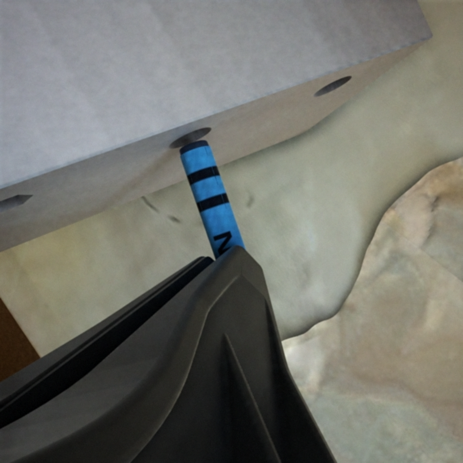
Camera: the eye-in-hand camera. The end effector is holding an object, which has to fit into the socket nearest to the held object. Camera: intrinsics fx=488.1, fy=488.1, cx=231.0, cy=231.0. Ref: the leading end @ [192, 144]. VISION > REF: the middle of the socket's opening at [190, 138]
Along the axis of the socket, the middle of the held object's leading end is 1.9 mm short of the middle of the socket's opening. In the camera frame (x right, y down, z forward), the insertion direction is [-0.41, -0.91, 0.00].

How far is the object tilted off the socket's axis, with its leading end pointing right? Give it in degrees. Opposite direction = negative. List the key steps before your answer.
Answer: Leading end at [192, 144]
20 mm back along its center line: [219, 221]
If it were straight, that would be at [226, 218]
The difference has a component of 7.4 px left
At about 4.06 px/mm, that's 7.4 / 4.06 = 1.8 mm
Its tail end leans asin(1.8 / 20) = 5° that way, so its leading end points right
So: 5
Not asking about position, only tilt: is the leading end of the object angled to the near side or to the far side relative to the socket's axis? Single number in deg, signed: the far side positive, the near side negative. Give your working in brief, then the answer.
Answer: If it were straight, the object would be seen about 79° from end-on
It's seen about 79° from end-on
Its tail end leans 79 - 79 = 0°
So: 0
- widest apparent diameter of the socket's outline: 47 px
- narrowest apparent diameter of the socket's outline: 10 px
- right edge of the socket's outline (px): [211, 128]
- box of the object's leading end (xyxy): [178, 139, 206, 150]
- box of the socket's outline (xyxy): [168, 127, 211, 148]
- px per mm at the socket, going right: 4.0
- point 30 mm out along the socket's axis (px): [240, 248]
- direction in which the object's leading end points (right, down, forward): [-0.33, -0.94, 0.01]
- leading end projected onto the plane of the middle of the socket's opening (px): [189, 137]
